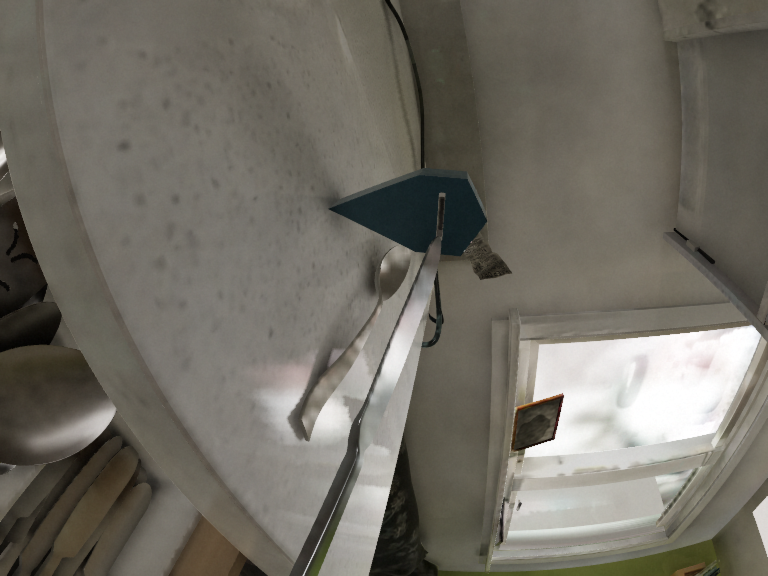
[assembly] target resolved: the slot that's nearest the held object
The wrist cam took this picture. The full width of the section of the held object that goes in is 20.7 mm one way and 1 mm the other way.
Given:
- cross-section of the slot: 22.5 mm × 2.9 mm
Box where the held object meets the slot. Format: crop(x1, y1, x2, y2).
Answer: crop(330, 160, 530, 360)
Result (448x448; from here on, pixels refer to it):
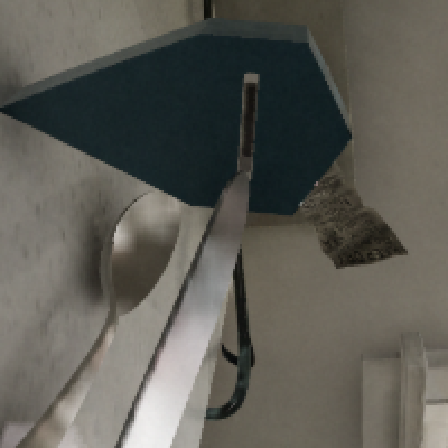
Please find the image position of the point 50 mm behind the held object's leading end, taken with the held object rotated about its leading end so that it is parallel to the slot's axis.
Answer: [224, 299]
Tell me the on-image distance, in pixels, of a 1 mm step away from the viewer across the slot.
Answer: 4.0
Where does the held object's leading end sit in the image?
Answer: [247, 183]
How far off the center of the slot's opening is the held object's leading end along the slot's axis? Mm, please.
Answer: 29.6 mm
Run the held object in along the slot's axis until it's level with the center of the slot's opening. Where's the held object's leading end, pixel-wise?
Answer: [255, 139]
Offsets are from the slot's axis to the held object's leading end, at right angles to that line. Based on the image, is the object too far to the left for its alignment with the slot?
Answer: No
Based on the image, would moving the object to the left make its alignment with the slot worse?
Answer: No
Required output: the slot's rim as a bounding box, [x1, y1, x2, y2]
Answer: [238, 81, 257, 173]
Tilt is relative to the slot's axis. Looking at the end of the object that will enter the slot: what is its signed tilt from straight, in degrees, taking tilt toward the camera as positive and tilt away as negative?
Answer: 22°
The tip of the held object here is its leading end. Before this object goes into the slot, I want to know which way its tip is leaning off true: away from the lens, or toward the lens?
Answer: Toward the lens
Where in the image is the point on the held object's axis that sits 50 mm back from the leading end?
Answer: [172, 377]
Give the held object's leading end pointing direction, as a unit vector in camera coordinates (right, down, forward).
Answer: [0.34, -0.73, 0.59]
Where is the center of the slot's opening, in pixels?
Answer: [247, 128]
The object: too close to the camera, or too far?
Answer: Too far
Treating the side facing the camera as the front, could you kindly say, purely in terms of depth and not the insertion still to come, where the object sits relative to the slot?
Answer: Behind it
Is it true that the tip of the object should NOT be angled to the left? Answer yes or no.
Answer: no
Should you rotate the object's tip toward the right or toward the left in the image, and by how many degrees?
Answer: Toward the left, 6°
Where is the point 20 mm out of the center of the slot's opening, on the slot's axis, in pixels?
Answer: [242, 154]
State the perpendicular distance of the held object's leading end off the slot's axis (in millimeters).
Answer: 3.4 mm
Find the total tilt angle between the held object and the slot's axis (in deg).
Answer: 23°
